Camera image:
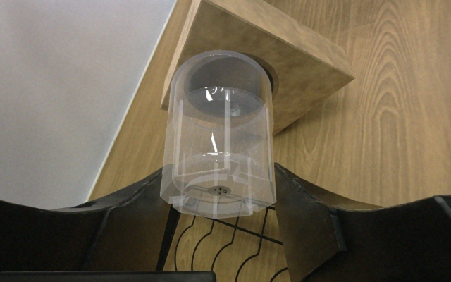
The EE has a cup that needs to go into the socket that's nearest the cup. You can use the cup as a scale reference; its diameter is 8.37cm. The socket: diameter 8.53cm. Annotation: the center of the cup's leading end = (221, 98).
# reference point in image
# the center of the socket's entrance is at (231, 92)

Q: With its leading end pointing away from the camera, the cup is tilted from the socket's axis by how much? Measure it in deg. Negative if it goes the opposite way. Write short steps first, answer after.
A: Leading end at (221, 98)
50 mm back along its center line: (220, 144)
If it were straight, that would be at (221, 151)
The difference has a component of 5.8 px toward the camera
At about 0.62 px/mm, that's 5.8 / 0.62 = 9.4 mm
Its tail end leans asin(9.4 / 50) = 11° that way, so its leading end points away from the camera
=> +11

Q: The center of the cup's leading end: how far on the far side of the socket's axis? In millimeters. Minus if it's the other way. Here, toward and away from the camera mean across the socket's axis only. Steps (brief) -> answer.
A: Leading end at (221, 98), socket at (231, 92)
Gap along the axis ≈ 28.7 mm
Pushed straight in, it lands at (221, 73)
Its miss has a component of 18.6 px toward the camera
Scale that way ≈ 0.75 px/mm
Offset = 18.6 / 0.75 = 24.8 mm
=> -24.8

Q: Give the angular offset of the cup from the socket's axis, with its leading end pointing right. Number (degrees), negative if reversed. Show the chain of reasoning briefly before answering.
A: Leading end at (221, 98)
50 mm back along its center line: (220, 144)
If it were straight, that would be at (221, 151)
The difference has a component of 0.4 px left
At about 1.4 px/mm, that's 0.4 / 1.4 = 0.3 mm
Its tail end leans asin(0.3 / 50) = 0° that way
=> 0
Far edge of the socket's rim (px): (230, 116)
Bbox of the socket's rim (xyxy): [188, 57, 273, 116]
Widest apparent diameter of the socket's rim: 85 px
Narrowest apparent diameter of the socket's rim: 59 px
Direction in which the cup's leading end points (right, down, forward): [0.00, -0.78, 0.63]
